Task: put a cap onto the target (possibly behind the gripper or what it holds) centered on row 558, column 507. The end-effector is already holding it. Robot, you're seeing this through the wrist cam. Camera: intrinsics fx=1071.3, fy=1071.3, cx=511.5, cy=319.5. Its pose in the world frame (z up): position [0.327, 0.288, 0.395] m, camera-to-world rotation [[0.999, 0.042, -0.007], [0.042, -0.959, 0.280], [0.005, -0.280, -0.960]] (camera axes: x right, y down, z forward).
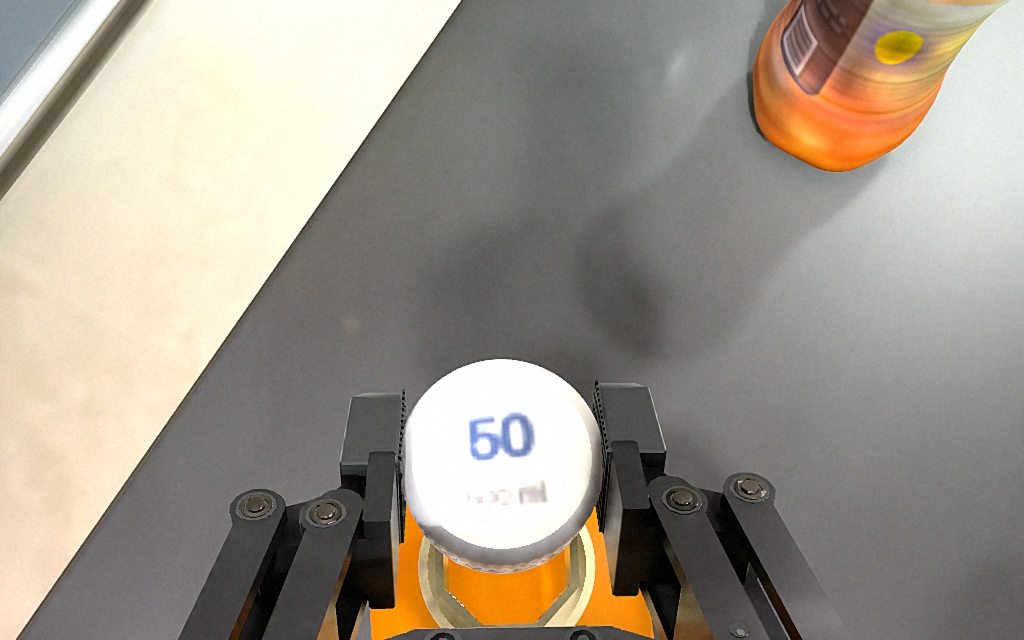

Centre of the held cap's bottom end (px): [500, 476]
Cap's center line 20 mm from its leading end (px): [501, 457]
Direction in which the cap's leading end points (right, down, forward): [-0.02, 0.29, 0.96]
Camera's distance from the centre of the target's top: 19.0 cm
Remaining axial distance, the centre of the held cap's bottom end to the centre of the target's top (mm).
Can't tell exactly when looking along the axis: probably 0 to 10 mm. A side view would help.
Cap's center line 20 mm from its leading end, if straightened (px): [500, 458]
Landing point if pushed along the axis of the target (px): [500, 481]
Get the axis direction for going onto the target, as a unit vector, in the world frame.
[0.00, 0.00, -1.00]
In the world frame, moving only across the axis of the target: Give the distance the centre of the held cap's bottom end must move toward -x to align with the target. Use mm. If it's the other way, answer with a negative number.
-2
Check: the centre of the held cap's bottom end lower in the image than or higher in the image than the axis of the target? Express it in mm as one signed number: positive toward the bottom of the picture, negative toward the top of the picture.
-13
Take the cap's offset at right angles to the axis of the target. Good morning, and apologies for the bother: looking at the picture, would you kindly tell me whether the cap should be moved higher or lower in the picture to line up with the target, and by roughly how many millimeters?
Lower, by 13 mm
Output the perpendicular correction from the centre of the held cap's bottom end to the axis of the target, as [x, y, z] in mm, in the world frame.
[1.6, -13.2, 0.0]
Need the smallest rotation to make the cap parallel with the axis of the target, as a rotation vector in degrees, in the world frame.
[1, -1, 0]
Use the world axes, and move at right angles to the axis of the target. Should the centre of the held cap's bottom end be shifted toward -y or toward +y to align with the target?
-y
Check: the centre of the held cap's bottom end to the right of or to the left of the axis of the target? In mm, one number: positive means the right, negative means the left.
-1
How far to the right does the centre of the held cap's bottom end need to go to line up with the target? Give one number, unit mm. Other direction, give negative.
1
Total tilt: 0.9°
